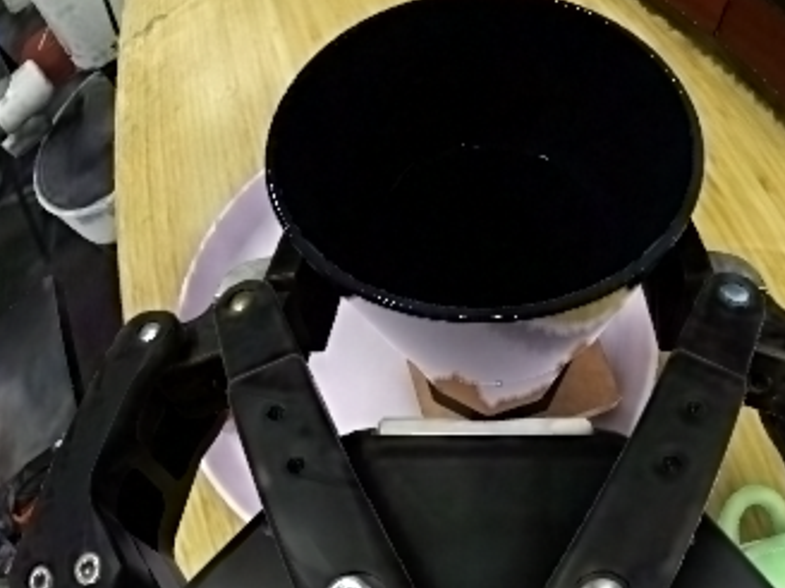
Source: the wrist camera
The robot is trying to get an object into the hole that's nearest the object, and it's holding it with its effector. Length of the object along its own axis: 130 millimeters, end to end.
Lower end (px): [493, 347]
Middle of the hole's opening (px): [494, 350]
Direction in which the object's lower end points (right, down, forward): [0.10, 0.27, 0.96]
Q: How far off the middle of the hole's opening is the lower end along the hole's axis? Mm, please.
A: Unclear at this size: probably 23 to 47 mm. A closer look would help.
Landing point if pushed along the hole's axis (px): [494, 365]
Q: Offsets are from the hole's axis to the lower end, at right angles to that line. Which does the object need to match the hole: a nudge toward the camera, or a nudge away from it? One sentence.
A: It needs a nudge away from the camera.
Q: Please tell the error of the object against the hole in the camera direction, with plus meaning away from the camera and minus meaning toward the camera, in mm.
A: -6.8 mm
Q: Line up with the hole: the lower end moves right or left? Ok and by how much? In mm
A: Right, 0.4 mm
